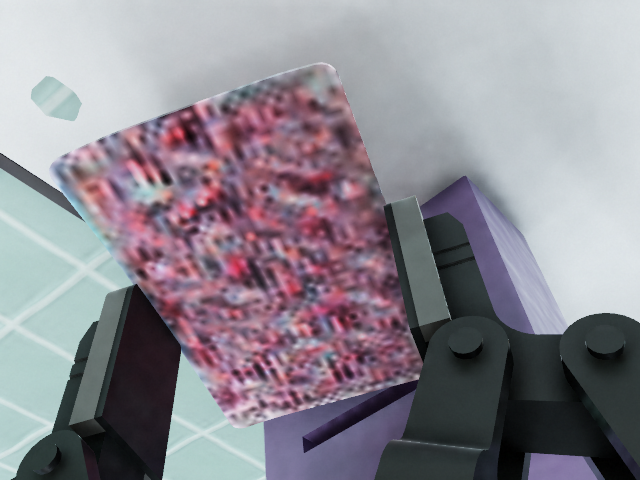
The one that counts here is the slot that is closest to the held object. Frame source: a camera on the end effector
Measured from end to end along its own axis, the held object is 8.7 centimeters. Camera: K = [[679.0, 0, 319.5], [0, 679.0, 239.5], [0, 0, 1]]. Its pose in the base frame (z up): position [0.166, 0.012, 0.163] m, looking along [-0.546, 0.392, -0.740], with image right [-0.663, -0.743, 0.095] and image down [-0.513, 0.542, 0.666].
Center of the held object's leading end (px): x=338, y=399
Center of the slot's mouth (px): x=388, y=395
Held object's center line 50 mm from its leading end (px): x=262, y=257
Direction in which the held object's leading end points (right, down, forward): [0.34, 0.74, 0.58]
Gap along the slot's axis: 1.13 cm
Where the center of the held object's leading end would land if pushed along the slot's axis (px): x=366, y=416
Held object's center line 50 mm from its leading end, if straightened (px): x=187, y=310

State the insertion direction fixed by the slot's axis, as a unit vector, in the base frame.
[-1.00, 0.00, 0.00]

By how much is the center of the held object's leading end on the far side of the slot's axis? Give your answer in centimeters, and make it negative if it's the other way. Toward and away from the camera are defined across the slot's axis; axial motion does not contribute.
0.33

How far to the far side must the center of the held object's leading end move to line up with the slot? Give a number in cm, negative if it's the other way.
-0.33

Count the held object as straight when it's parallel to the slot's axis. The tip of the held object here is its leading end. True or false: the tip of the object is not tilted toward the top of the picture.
True

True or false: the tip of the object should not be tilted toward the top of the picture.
False

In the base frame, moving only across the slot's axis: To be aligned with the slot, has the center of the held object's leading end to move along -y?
Yes

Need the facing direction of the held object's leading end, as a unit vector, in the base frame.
[-0.92, 0.38, 0.09]

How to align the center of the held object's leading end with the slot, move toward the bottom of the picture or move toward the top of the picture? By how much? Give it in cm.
Up, 0.75 cm

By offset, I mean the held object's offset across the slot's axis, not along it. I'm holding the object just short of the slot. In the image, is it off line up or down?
down

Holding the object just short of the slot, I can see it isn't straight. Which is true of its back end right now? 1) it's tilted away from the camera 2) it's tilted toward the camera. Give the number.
2

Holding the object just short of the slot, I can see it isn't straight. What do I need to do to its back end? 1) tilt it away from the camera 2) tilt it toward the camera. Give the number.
1

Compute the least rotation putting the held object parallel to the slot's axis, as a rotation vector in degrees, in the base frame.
[0, -6, 22]
